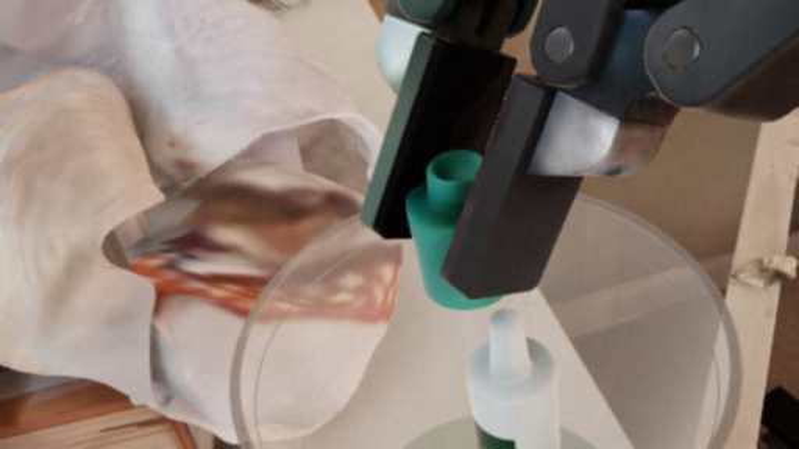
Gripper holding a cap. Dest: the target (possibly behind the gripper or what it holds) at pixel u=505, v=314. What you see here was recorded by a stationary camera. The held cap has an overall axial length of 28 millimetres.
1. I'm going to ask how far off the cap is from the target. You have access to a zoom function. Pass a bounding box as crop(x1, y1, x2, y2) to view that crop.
crop(350, 110, 600, 360)
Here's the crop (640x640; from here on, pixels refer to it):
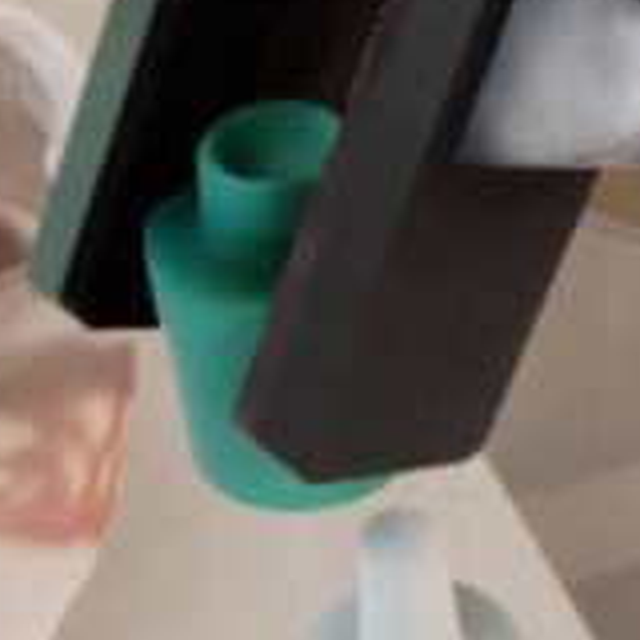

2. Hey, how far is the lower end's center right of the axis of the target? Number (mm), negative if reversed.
-6.2

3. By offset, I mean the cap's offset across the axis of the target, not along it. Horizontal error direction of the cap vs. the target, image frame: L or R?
L

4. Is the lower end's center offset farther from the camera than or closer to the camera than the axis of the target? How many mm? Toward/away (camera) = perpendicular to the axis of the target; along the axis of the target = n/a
Farther, 7.2 mm

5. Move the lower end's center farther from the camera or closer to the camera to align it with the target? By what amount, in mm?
Closer, 7.2 mm
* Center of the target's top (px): (399, 521)
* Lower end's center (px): (308, 433)
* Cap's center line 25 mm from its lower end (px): (276, 171)
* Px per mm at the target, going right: 13.6
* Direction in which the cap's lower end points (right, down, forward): [0.14, 0.76, 0.64]
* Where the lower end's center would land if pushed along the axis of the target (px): (311, 460)
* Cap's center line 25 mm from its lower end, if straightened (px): (278, 171)
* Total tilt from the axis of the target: 0 degrees
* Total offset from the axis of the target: 9.5 mm
